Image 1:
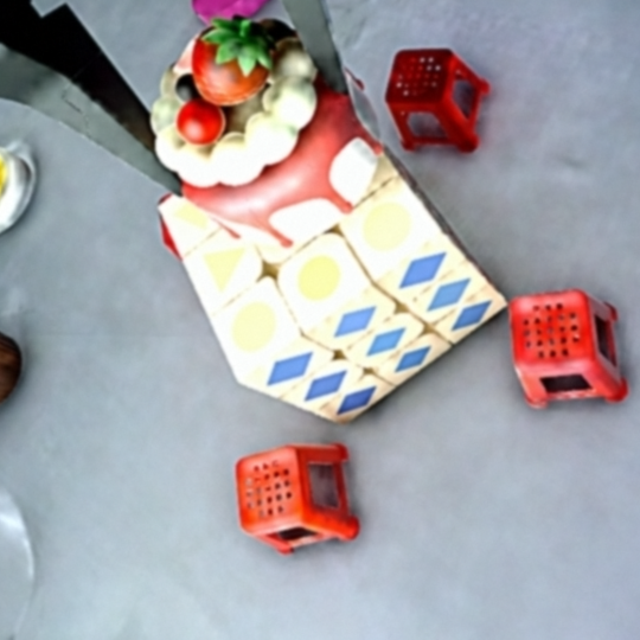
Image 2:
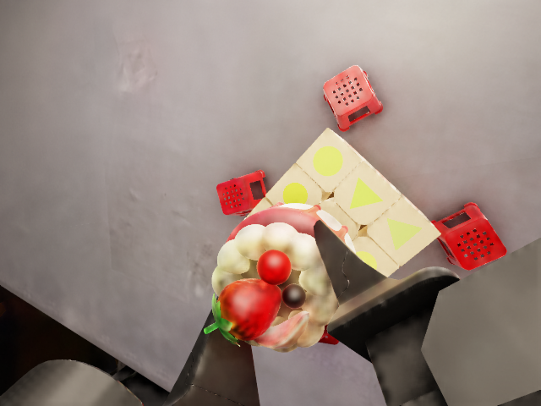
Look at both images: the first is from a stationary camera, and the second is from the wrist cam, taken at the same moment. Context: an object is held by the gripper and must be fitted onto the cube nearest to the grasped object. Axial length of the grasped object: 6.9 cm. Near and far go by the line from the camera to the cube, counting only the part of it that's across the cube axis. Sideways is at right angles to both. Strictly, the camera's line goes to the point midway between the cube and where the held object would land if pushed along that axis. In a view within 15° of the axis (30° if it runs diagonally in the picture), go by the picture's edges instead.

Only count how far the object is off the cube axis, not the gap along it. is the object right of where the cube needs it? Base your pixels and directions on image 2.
no
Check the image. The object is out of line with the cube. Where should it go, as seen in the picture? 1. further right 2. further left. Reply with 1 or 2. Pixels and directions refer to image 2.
1
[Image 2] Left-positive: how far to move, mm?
-11.6 mm
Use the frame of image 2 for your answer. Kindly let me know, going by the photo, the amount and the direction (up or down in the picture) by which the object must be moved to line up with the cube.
Up, 15.5 mm
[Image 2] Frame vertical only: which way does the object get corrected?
Toward the top
